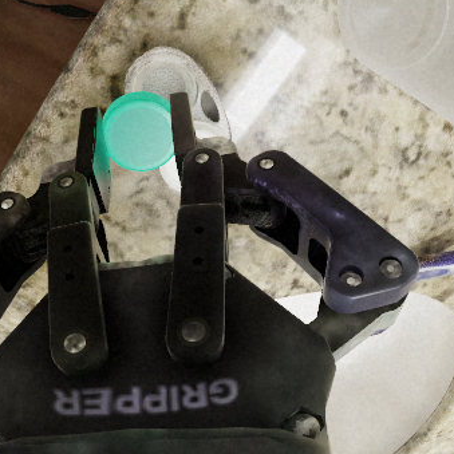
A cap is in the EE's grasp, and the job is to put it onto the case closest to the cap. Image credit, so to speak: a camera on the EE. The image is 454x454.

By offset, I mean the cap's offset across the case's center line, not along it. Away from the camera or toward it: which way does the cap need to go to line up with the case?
toward

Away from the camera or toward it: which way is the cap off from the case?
away

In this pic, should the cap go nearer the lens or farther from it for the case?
Nearer

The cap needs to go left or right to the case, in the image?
Right

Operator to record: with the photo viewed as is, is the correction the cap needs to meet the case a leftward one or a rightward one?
Rightward

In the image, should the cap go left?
No
